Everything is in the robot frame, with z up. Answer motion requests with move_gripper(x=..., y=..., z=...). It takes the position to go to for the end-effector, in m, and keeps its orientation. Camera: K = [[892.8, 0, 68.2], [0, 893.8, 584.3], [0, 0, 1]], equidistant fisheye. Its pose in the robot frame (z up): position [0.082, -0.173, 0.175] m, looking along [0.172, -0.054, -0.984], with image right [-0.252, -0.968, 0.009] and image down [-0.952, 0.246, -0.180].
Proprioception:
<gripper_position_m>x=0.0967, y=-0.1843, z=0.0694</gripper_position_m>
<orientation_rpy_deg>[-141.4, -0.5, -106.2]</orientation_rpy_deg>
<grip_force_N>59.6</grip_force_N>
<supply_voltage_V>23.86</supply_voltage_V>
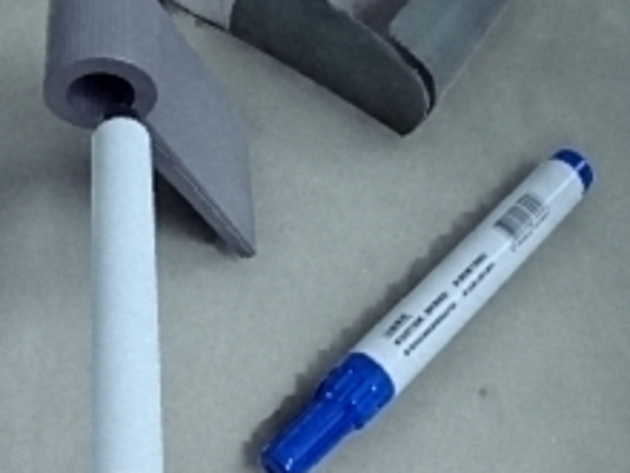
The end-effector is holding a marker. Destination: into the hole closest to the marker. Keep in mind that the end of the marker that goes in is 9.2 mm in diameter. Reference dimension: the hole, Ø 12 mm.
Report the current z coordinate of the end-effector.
0.0694

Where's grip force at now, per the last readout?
59.6 N

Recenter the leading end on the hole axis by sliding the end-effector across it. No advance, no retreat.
move_gripper(x=0.0976, y=-0.1811, z=0.0671)
